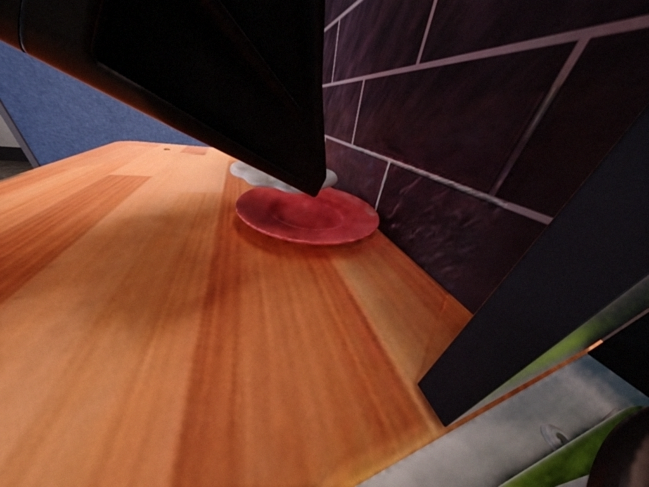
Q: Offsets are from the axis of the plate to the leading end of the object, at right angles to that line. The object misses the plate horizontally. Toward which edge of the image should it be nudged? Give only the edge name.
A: right

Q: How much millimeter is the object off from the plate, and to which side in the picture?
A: 16.5 mm to the left

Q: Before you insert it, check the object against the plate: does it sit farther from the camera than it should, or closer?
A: Closer

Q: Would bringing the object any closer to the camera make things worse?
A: Yes

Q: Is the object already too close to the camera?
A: Yes
